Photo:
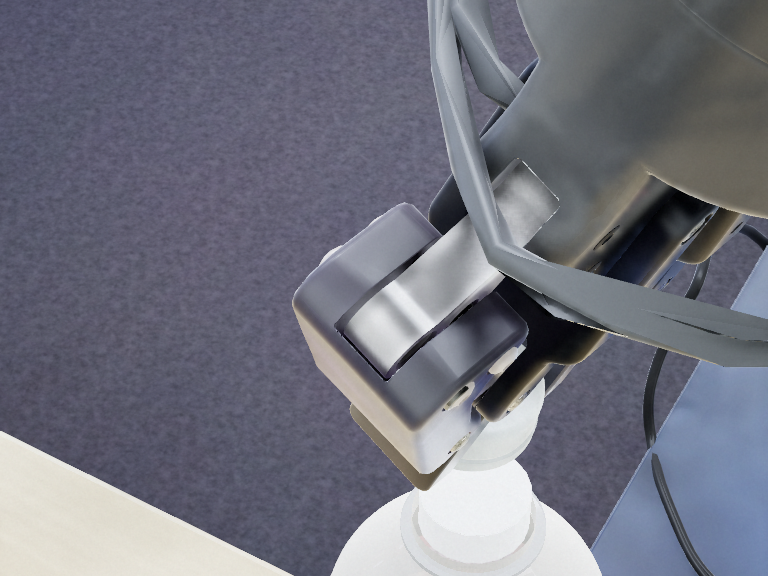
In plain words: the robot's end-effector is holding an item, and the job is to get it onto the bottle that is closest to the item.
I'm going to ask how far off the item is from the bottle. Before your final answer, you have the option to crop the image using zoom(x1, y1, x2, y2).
zoom(360, 286, 650, 576)
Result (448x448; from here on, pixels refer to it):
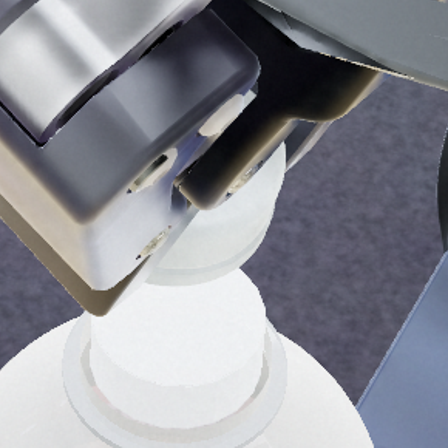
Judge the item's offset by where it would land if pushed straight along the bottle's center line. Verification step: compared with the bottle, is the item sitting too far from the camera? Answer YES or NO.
YES
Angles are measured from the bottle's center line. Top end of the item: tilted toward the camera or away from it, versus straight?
Toward
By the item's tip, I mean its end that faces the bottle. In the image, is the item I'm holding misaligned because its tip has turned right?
No
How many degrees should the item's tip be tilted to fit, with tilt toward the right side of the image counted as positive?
11°
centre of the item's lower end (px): (158, 190)
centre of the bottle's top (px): (178, 315)
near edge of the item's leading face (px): (150, 285)
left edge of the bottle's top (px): (90, 309)
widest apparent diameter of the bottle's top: 175 px
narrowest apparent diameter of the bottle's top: 139 px
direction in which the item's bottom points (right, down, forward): [-0.19, 0.59, 0.79]
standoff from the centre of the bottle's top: 23 mm
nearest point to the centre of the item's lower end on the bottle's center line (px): (186, 202)
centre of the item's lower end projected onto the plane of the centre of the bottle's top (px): (151, 302)
